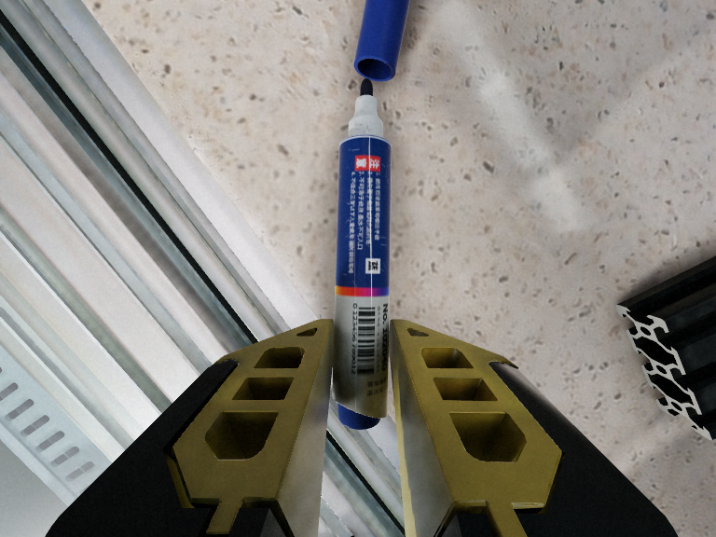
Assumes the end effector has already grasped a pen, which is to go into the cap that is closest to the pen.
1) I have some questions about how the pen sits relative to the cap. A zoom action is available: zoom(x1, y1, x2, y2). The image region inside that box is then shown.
zoom(310, 0, 510, 200)
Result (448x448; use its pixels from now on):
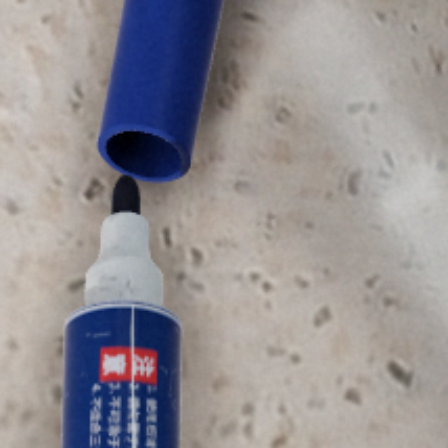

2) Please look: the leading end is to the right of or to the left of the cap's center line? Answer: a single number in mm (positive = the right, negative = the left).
-2.1

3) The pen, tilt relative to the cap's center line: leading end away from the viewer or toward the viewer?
away

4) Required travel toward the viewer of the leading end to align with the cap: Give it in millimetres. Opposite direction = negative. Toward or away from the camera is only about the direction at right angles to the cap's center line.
-3.8

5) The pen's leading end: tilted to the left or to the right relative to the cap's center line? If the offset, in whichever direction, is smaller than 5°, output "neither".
left

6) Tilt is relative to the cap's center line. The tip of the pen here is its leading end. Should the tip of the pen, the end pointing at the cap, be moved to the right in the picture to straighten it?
Yes

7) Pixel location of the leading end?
[126, 176]

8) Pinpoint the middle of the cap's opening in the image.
[143, 156]

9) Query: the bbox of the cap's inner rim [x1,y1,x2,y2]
[106, 131, 181, 178]

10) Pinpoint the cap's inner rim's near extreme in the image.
[148, 133]

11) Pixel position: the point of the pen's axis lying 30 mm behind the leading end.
[122, 367]

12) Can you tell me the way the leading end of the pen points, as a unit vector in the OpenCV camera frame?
[0.02, -1.00, 0.00]

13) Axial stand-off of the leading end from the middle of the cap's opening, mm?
5.3 mm

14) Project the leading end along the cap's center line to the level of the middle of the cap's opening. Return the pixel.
[133, 139]

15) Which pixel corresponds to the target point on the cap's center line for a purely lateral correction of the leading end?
[136, 191]
